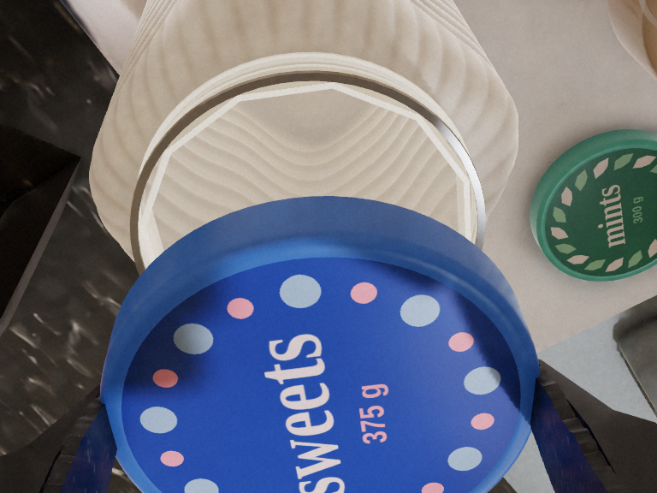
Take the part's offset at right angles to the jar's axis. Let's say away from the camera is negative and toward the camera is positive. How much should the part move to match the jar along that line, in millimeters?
+11.6 mm
